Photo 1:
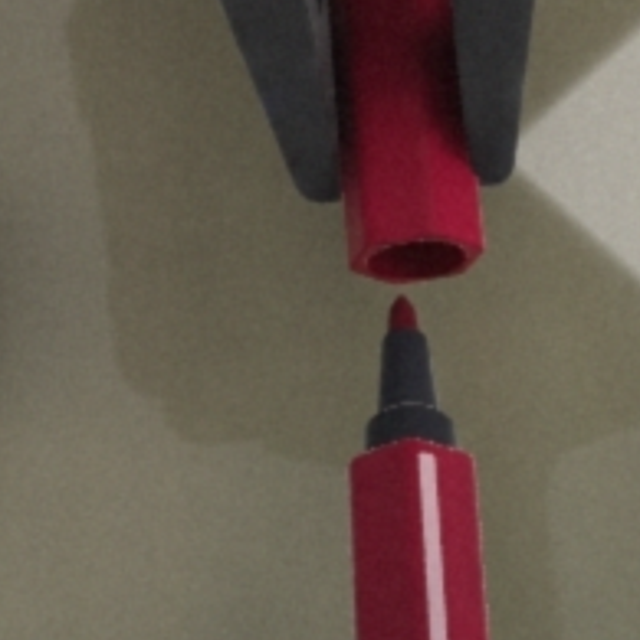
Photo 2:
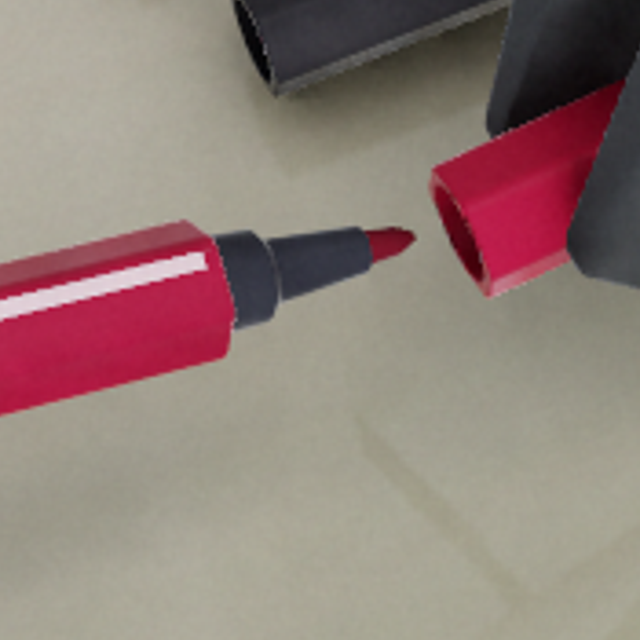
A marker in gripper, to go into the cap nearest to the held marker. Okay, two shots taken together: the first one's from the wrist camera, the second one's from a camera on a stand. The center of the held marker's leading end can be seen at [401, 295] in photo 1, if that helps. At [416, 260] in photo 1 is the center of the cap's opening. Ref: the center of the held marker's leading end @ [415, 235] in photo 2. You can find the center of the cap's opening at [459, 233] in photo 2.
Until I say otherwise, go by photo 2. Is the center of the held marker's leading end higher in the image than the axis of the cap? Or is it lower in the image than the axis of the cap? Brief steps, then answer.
Leading end at [415, 235], cap at [459, 233]
Gap along the axis ≈ 3.0 mm
Pushed straight in, it lands at [450, 219]
Its miss has a component of 16.7 px toward the top of the picture
Scale that way ≈ 12.96 px/mm
Offset = 16.7 / 12.96 = 1.3 mm
Answer: Higher
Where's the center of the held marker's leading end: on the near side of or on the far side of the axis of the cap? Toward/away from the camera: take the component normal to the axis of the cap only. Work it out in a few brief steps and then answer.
Photo 2: leading end at [415, 235], cap at [459, 233]
Photo 1: leading end at [401, 295], cap at [416, 260]
Let g be the gap along the axis, d the offset away from photo 2's camera, and s the offset downward in photo 2
s ≈ -1.3 mm
In photo 2 it looks 3.1 mm out along the axis: 0.98 g + 0.19 d = 3.1
In photo 1 it looks -1.5 mm across the axis (right is positive): -0.58 d + 0.81 s = -1.5
Solving: g = 3.0 mm, d = 0.8 mm
Answer: Far side
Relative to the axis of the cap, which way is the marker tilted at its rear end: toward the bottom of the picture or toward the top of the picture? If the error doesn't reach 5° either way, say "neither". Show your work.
Leading end at [415, 235]
20 mm back along its center line: [177, 295]
If it were straight, that would be at [181, 344]
The difference has a component of 45.5 px toward the top of the picture
At about 13.2 px/mm, that's 45.5 / 13.2 = 3.4 mm
Its rear end leans asin(3.4 / 20) = 10° that way, so its leading end points toward the bottom of the picture
Answer: Up
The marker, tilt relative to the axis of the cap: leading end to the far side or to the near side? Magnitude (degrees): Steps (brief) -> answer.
If it were straight, the marker would be seen about 80° from end-on
It's seen about 68° from end-on
Its rear end leans 80 - 68 = 12° to the near side, so its leading end points to the far side
Answer: Far side, 12°
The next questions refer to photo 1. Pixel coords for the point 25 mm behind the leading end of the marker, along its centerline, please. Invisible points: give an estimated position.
[417, 555]
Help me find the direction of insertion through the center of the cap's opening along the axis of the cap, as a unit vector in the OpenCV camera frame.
[-0.07, -0.92, 0.38]
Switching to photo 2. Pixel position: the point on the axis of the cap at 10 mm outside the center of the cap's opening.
[343, 287]
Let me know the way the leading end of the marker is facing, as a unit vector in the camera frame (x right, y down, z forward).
[0.88, -0.22, 0.41]
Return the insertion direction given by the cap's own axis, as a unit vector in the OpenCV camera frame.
[0.89, -0.41, 0.22]
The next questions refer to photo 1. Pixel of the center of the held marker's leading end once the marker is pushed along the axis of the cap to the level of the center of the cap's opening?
[398, 262]
